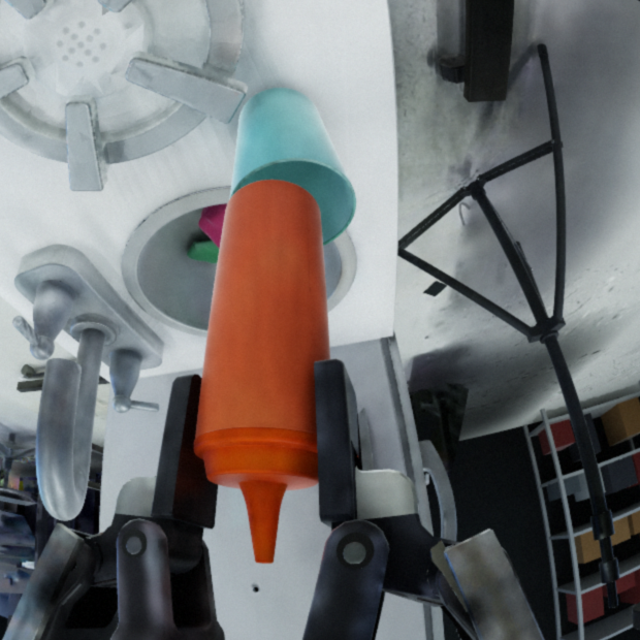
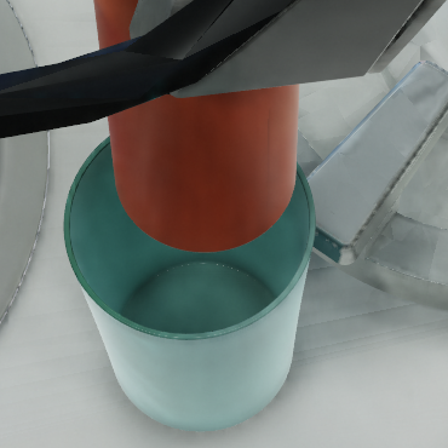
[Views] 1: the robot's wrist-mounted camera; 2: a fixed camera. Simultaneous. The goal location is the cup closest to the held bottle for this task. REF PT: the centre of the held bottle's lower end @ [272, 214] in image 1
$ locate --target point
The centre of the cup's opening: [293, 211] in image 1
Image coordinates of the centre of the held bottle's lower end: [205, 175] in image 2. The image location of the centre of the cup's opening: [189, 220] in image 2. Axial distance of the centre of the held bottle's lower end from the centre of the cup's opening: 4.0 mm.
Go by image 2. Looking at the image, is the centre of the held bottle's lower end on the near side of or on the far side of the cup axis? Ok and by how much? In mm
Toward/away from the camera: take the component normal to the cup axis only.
Far side, 7 mm
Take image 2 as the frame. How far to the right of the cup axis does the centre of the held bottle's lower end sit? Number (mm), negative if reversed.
4
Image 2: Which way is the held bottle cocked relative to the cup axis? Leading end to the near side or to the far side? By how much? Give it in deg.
Near side, 5°
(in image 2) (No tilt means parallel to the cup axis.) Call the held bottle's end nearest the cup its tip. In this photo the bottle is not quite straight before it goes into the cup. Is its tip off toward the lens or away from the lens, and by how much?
Toward the lens, 5°
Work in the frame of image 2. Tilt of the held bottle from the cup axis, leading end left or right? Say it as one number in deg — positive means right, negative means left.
-1
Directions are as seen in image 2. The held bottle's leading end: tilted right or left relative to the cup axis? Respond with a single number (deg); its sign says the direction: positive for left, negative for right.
1
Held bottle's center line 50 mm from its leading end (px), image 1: [268, 336]
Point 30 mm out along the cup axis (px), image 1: [302, 273]
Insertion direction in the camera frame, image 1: [-0.06, -0.86, 0.51]
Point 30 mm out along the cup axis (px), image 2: [182, 152]
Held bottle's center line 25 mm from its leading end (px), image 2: [202, 105]
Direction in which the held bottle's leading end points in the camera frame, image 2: [0.03, 0.51, 0.86]
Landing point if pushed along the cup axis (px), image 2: [206, 184]
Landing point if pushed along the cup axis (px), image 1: [272, 207]
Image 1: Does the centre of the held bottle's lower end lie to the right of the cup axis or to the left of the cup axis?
Left
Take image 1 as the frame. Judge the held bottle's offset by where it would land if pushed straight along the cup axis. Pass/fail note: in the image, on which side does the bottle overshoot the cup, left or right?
Left
